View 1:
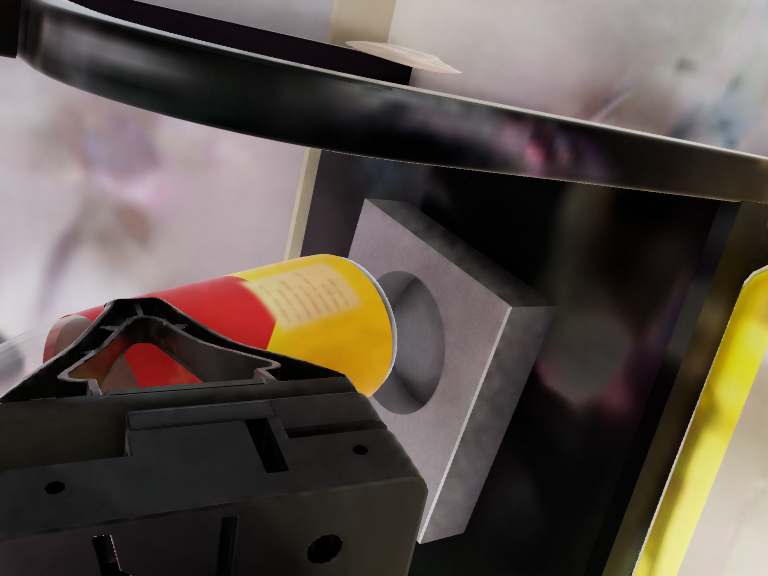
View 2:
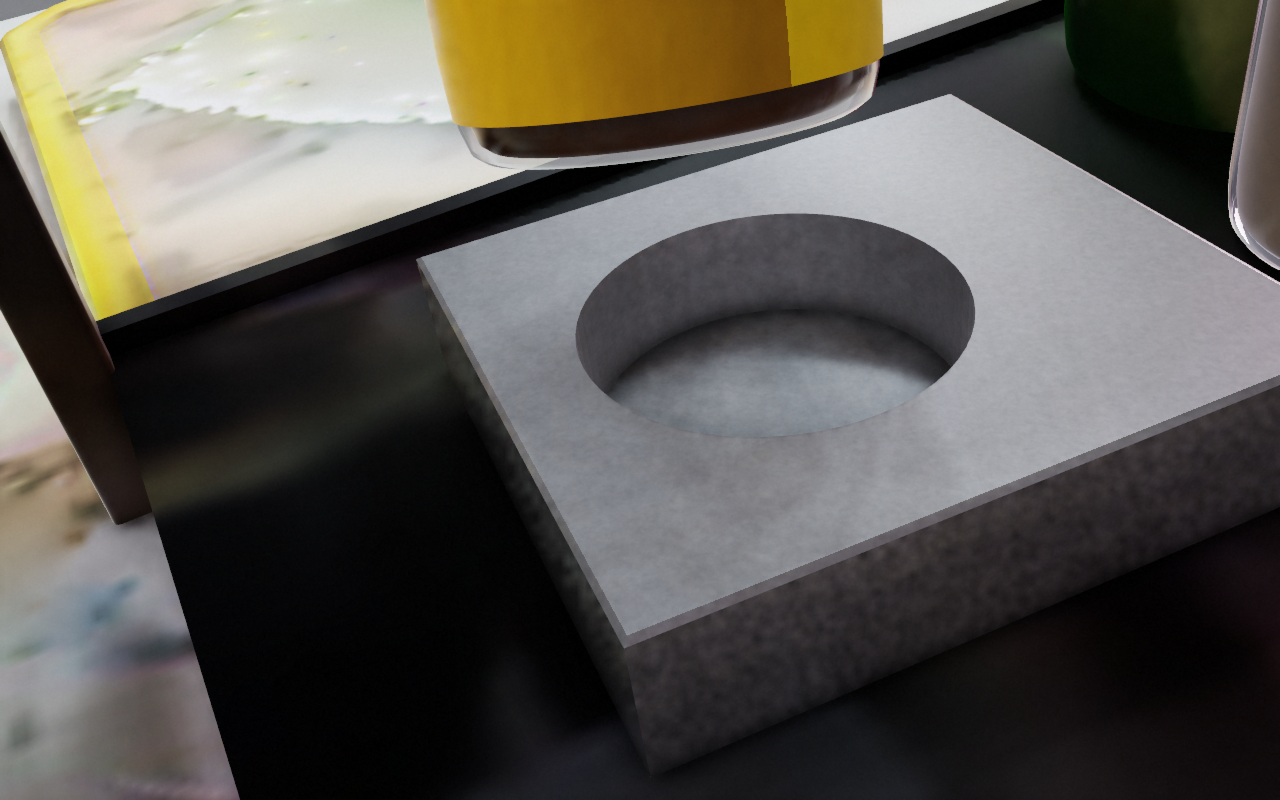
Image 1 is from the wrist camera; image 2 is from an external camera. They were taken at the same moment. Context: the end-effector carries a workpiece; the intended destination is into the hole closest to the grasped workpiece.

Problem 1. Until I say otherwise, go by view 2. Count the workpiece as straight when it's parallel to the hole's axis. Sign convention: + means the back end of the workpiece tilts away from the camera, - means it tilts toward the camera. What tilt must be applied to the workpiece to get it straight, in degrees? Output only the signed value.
-16.9

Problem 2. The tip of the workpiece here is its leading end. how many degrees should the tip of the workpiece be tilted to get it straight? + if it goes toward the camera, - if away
-16.9°

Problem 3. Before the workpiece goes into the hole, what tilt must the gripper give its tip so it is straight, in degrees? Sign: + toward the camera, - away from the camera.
-16.9°

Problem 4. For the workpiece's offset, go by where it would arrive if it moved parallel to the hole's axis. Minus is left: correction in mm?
11 mm

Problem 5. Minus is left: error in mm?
-11 mm

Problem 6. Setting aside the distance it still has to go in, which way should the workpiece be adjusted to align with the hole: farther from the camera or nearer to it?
Farther

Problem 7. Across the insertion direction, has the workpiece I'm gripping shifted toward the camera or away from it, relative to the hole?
It has shifted toward the camera.

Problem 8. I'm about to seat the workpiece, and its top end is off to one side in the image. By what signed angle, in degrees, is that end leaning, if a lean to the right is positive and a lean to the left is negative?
-1.7°

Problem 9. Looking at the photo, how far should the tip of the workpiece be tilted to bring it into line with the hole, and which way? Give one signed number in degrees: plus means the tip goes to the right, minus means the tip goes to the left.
-1.7°

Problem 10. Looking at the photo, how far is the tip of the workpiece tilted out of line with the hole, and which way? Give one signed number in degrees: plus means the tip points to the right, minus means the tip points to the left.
1.7°
